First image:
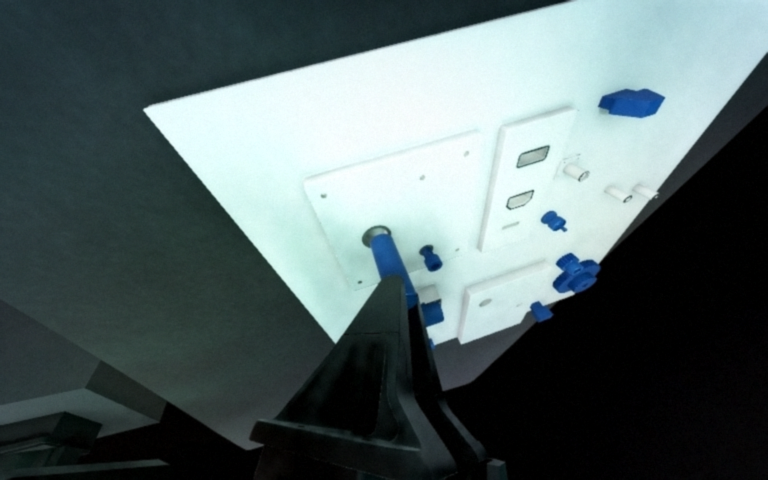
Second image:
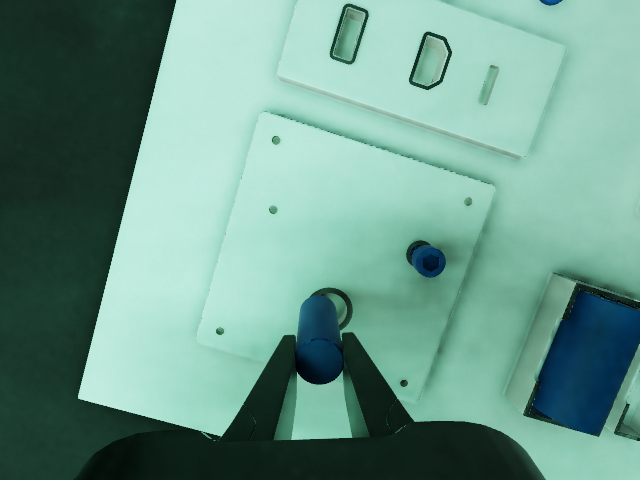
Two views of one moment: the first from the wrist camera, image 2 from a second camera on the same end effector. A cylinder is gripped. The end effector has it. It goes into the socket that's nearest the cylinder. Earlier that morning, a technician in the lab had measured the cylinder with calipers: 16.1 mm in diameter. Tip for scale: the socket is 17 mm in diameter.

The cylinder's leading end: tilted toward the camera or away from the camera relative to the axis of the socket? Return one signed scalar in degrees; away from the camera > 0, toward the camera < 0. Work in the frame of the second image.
-0.3
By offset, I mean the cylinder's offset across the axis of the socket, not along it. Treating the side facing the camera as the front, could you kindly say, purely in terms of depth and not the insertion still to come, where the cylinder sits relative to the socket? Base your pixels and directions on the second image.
In front of it
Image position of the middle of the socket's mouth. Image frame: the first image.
(376, 237)
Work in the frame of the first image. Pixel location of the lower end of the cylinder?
(381, 242)
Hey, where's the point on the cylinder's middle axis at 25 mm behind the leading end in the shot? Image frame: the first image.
(391, 269)
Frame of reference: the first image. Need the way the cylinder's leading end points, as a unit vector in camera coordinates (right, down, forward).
[-0.25, -0.65, 0.72]
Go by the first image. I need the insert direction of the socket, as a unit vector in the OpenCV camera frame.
[-0.27, -0.66, 0.70]
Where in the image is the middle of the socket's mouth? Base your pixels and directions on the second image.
(328, 310)
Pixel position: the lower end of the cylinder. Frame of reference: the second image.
(318, 312)
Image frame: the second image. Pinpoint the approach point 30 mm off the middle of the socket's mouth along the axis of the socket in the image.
(332, 334)
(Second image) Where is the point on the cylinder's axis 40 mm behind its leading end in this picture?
(319, 350)
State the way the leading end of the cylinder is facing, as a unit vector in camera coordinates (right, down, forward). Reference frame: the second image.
[-0.01, -0.16, 0.99]
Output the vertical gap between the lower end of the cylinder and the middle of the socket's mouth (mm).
11.9 mm
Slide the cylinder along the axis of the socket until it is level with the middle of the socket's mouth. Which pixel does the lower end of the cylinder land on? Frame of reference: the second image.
(317, 304)
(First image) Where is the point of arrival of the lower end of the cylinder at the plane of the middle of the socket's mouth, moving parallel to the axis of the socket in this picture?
(377, 231)
